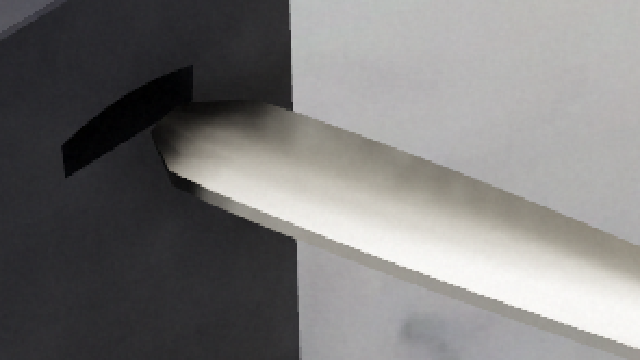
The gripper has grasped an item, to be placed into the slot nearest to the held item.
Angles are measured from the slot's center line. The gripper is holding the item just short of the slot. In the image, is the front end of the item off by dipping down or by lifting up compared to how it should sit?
down

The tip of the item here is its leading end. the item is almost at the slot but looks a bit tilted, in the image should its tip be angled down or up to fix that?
its tip should be angled up.

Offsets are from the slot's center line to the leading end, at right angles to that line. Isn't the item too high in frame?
Yes

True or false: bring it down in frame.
True

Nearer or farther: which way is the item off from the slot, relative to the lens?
Farther

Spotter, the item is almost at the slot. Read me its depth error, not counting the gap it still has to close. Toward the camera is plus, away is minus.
-1.8 mm

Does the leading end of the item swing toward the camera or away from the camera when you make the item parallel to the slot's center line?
away

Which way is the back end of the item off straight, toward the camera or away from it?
Away from the camera, by 7°.

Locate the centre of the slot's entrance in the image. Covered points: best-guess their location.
[128, 116]

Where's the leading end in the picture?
[167, 121]

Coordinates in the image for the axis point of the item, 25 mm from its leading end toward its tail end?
[359, 195]

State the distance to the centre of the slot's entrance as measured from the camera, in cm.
61.0 cm

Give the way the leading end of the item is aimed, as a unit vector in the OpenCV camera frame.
[-0.83, -0.32, 0.45]

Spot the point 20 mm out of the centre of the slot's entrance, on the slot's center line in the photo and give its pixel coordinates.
[262, 187]

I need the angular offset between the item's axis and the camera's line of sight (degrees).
61°

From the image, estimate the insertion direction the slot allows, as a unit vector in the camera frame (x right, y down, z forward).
[-0.73, -0.39, 0.56]

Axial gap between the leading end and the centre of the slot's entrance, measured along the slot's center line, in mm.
3.6 mm

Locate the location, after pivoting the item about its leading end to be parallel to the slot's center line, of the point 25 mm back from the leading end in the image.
[336, 211]

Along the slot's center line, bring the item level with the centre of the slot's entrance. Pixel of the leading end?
[143, 109]
